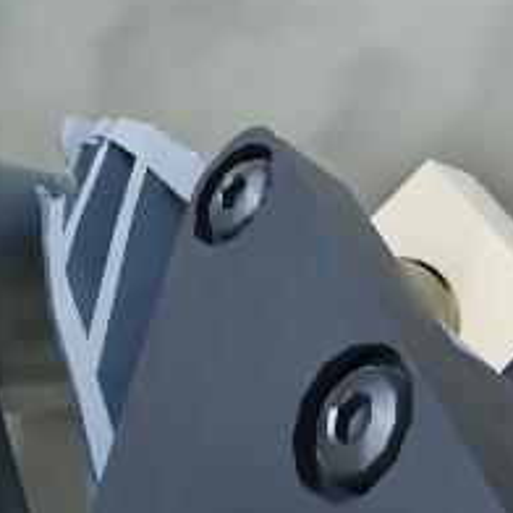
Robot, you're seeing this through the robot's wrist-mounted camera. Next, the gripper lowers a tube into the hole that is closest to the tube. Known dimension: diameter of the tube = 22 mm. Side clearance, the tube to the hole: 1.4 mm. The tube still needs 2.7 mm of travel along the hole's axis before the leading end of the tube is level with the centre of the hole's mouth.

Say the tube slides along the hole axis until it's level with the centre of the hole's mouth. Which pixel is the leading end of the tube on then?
(404, 317)

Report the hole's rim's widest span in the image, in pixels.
126 px

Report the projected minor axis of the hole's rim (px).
112 px

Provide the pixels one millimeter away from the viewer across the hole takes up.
4.6

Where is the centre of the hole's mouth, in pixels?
(403, 318)

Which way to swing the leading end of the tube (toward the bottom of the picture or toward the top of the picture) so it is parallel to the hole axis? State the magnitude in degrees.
up, 2°

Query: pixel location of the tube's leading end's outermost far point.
(350, 318)

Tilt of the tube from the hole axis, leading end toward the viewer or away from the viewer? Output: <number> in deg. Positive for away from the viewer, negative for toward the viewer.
+1

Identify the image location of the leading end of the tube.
(400, 317)

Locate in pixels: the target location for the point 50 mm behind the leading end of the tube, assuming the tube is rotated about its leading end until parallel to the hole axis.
(290, 319)
